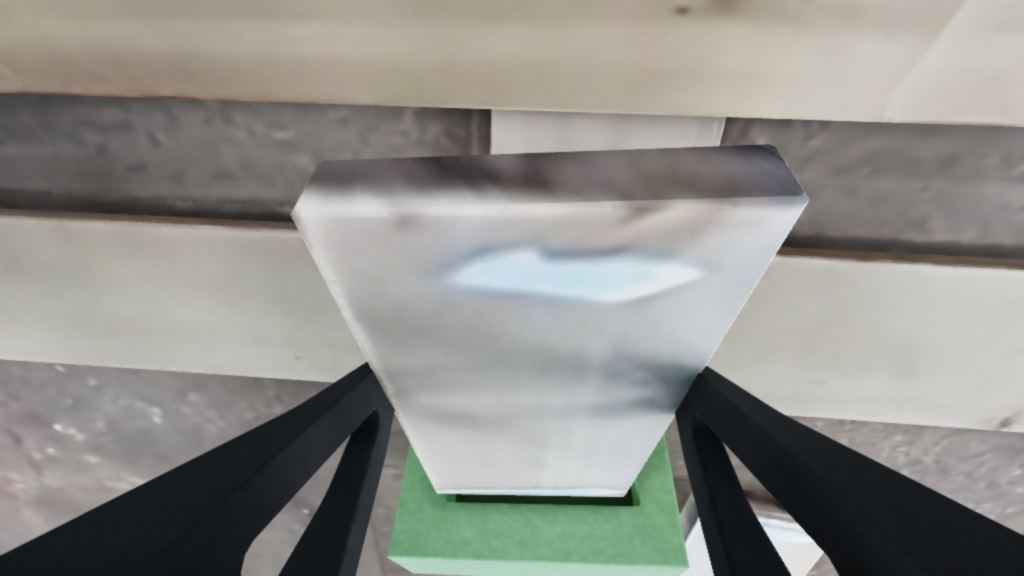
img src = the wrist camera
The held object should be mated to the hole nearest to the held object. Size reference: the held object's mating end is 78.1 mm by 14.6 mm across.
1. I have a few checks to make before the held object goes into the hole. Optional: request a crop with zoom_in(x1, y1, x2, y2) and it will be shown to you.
zoom_in(270, 70, 760, 560)
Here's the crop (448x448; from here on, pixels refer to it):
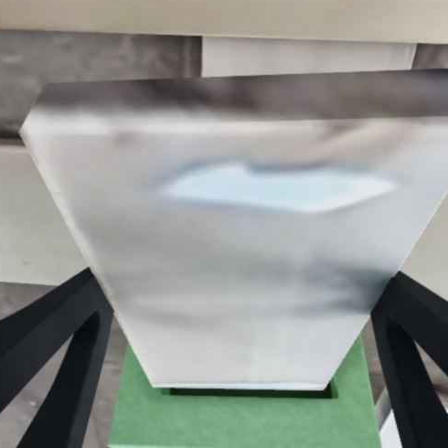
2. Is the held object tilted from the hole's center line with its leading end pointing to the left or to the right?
left
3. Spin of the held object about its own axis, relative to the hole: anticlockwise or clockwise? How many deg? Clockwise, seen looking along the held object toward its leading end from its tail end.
1° anticlockwise
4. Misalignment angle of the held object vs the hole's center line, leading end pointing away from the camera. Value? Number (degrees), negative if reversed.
1
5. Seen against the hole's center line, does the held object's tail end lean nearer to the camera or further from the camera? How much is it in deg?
1° nearer
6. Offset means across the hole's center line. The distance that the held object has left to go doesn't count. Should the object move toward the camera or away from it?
toward
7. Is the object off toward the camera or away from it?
away
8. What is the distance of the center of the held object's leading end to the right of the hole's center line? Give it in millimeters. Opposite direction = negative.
-5.0
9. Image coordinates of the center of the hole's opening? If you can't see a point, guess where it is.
(247, 376)
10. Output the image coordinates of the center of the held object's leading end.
(236, 372)
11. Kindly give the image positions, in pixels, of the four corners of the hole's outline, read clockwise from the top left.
(165, 355), (333, 357), (339, 399), (160, 395)
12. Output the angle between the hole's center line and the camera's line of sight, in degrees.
17
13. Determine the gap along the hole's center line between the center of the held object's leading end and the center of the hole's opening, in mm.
5.1
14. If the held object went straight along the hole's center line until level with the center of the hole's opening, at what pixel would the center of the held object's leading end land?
(237, 376)
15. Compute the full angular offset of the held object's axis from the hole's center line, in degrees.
3
